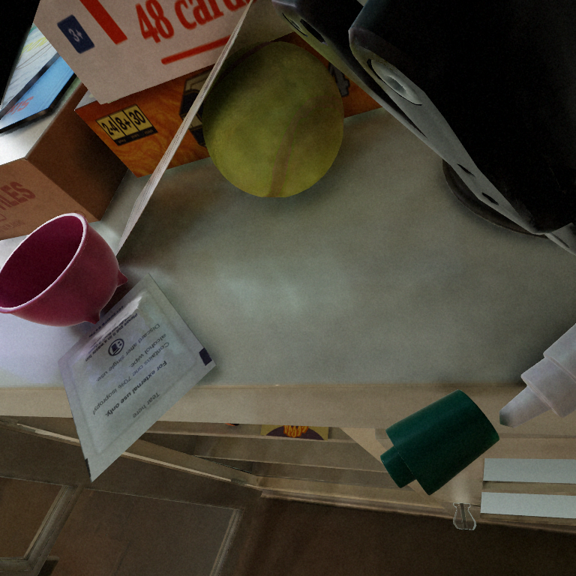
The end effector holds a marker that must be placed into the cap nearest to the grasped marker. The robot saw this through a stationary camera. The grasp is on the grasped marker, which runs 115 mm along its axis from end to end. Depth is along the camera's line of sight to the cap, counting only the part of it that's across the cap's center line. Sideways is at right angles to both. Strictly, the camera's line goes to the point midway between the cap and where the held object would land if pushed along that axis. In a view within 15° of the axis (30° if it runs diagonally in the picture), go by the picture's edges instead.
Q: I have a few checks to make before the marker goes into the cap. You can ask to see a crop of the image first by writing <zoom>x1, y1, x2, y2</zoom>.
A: <zoom>386, 310, 576, 500</zoom>
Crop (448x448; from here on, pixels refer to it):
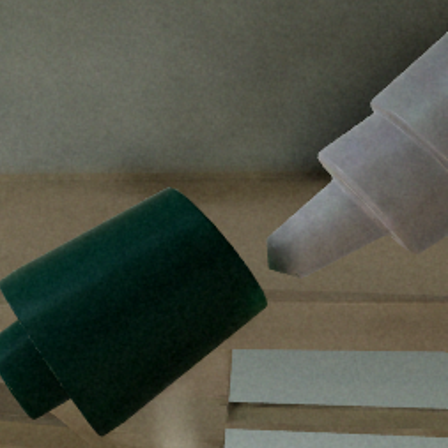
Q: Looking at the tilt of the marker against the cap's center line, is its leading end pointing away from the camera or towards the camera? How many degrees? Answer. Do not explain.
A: Away, 13°
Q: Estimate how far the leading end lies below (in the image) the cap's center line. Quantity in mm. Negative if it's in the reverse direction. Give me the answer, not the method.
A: 4.7
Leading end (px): (268, 268)
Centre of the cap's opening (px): (216, 244)
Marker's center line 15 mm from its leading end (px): (387, 188)
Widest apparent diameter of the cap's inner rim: 134 px
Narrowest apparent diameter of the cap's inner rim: 19 px
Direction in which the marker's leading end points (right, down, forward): [-0.72, 0.66, 0.22]
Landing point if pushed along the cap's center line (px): (246, 283)
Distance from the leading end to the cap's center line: 4.9 mm
